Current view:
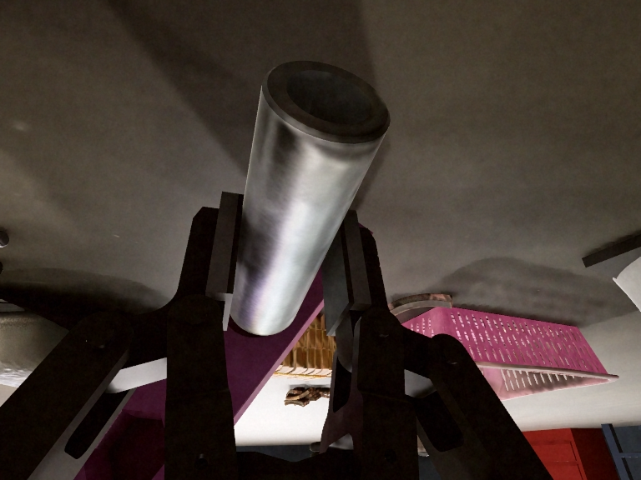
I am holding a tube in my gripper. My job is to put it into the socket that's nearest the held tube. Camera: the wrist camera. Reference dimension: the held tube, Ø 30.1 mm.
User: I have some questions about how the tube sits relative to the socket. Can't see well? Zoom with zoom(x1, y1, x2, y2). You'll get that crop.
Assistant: zoom(80, 50, 480, 450)
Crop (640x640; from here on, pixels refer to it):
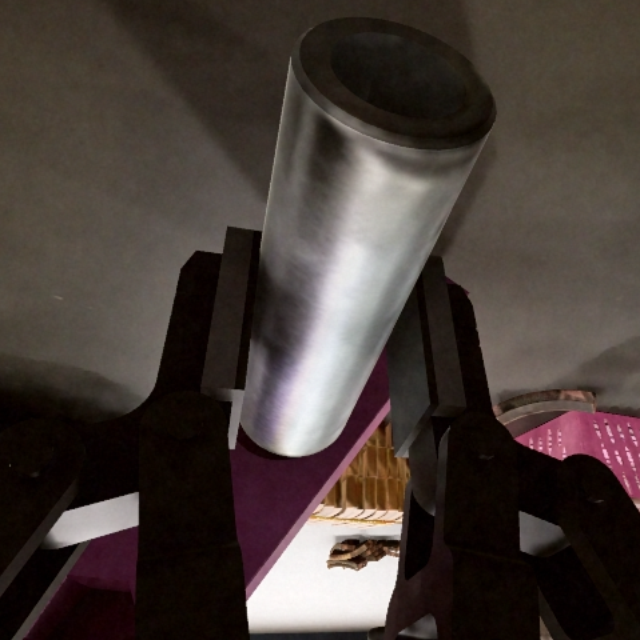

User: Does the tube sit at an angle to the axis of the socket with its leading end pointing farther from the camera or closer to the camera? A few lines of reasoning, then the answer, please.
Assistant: Leading end at x=293, y=405
50 mm back along its center line: x=328, y=293
If it were straight, that would be at x=312, y=316
The difference has a component of 25.9 px farther from the camera
At about 4.22 px/mm, that's 25.9 / 4.22 = 6.1 mm
Its tail end leans asin(6.1 / 50) = 7° that way, so its leading end points closer to the camera
Answer: Closer

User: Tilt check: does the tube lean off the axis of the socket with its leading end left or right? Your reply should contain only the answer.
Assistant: Left

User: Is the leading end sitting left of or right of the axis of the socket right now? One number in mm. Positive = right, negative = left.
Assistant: +3.2

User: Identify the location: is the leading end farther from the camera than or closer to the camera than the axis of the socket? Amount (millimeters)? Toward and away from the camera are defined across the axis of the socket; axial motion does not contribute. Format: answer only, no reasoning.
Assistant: Closer, 6.4 mm

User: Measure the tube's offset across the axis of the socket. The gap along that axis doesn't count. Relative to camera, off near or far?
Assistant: Near

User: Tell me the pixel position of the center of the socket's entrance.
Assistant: x=281, y=406

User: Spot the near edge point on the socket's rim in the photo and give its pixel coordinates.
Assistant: x=270, y=459

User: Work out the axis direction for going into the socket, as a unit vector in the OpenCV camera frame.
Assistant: [-0.21, 0.50, 0.84]

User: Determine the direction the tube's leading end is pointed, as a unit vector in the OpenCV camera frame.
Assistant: [-0.26, 0.59, 0.76]

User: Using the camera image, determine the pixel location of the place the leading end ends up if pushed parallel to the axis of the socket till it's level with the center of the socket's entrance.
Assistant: x=288, y=428
